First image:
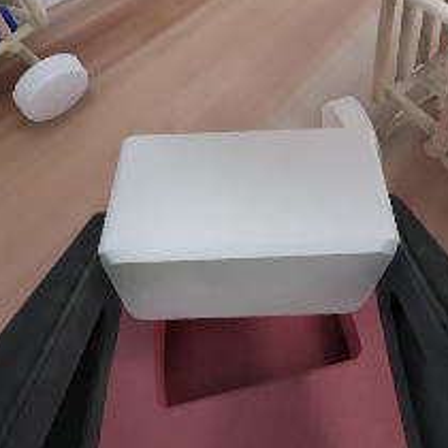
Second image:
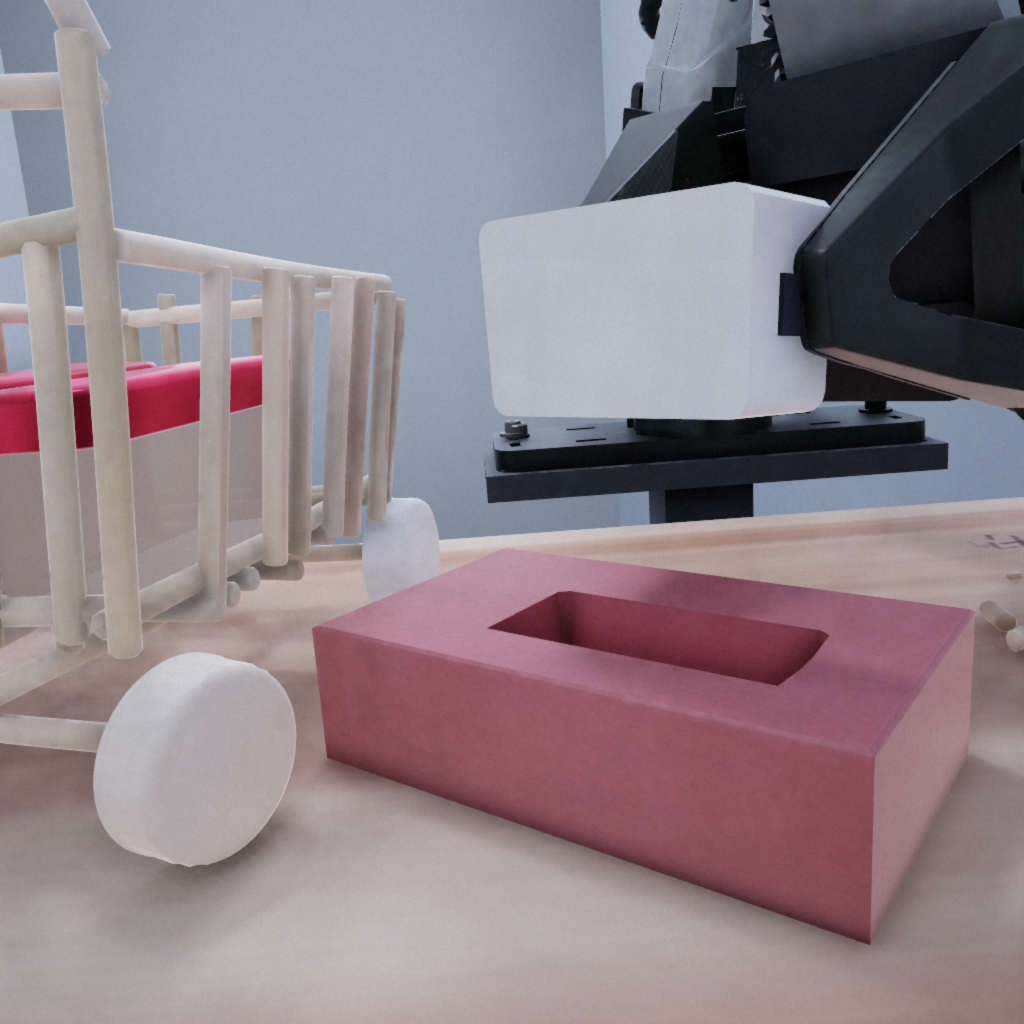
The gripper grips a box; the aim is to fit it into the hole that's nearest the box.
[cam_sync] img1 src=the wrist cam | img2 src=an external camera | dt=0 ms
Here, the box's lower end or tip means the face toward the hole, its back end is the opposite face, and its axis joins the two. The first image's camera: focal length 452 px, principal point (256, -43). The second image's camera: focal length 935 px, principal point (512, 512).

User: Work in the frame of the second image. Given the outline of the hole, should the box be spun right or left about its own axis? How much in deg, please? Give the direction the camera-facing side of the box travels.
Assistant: Right, 9.2°
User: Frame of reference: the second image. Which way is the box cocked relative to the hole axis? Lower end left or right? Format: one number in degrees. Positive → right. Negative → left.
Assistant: -2.5
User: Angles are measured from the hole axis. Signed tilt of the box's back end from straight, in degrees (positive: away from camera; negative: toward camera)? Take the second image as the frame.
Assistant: +3.8°
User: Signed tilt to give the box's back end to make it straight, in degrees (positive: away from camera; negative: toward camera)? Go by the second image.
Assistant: -3.8°
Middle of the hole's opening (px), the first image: (253, 324)
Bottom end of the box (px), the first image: (249, 257)
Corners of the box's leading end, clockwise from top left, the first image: (153, 209), (343, 202), (363, 314), (136, 323)
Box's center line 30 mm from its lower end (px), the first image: (243, 190)
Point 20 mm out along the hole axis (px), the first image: (250, 289)
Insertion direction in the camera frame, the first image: [0.03, 0.85, 0.52]
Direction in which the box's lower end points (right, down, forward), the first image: [0.03, 0.81, 0.59]
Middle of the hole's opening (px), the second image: (655, 630)
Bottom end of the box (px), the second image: (647, 417)
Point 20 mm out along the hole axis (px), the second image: (651, 513)
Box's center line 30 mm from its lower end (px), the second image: (650, 220)
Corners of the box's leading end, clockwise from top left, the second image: (495, 415), (583, 409), (818, 419), (735, 428)
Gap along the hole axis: 35.6 mm
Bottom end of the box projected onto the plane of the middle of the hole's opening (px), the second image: (654, 630)
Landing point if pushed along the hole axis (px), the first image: (254, 325)
